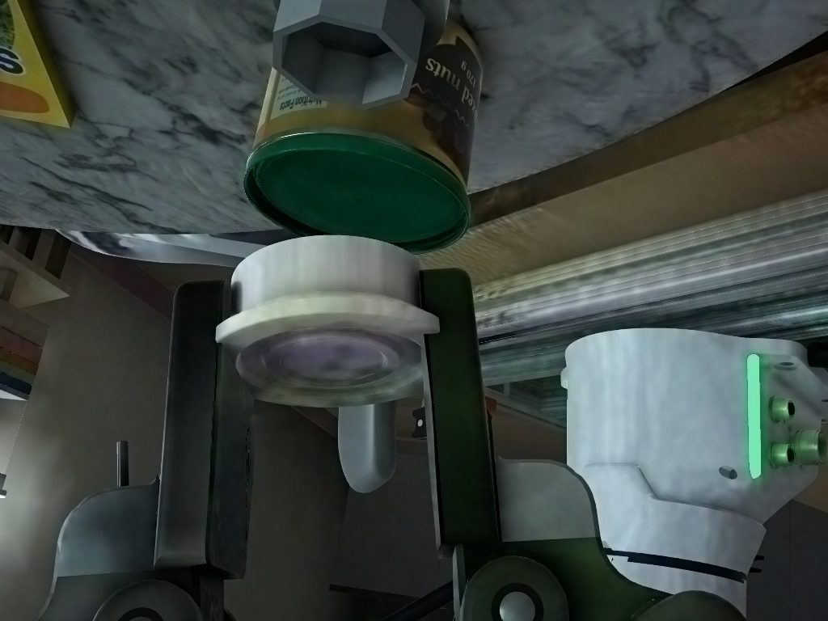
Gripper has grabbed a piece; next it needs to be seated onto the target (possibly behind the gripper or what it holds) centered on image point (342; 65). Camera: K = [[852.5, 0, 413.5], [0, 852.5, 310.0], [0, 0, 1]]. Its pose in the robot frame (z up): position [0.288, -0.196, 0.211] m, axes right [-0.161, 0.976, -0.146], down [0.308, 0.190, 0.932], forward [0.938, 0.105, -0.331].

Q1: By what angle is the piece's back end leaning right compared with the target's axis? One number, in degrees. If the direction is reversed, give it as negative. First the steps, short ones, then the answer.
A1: Leading end at [332, 283]
10 mm back along its center line: [333, 346]
If it were straight, that would be at [319, 348]
The difference has a component of 12.8 px right
At about 7.17 px/mm, that's 12.8 / 7.17 = 1.8 mm
Its back end leans asin(1.8 / 10) = 10° that way, so its leading end points left
Answer: 10

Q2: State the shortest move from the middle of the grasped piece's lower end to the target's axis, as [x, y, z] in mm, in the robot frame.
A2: [-1.8, -4.7, 0.0]

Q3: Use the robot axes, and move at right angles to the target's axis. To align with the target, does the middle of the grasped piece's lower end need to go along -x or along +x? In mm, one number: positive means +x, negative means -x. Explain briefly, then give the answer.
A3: Move right ≈ -4.7 mm, along [0.01, 1.00, 0.00]
Move farther from the camera ≈ -1.7 mm, along [1.00, -0.01, 0.00]
x: -4.7 × 0.01 + -1.7 × 1.0 = -1.7 mm
Answer: -1.7

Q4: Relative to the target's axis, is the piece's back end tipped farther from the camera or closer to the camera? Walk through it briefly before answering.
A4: Leading end at [332, 283]
10 mm back along its center line: [333, 346]
If it were straight, that would be at [319, 348]
The difference has a component of 2.8 px closer to the camera
At about 1.97 px/mm, that's 2.8 / 1.97 = 1.4 mm
Its back end leans asin(1.4 / 10) = 8° that way, so its leading end points farther from the camera
Answer: closer

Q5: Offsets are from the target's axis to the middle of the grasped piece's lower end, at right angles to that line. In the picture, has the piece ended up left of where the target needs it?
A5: No

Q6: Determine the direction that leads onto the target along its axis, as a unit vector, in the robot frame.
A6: [0.00, 0.00, -1.00]

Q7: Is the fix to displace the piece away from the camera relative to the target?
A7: No

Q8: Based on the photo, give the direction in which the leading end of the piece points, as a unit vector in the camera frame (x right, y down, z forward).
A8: [-0.06, -0.90, 0.44]

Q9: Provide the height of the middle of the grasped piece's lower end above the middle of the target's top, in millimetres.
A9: 35.1 mm

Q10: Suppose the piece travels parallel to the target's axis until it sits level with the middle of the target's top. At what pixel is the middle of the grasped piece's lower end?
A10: [371, 78]

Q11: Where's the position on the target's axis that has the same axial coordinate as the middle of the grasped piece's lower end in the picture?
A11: [300, 272]

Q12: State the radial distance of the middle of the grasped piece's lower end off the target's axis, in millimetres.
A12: 5.0 mm
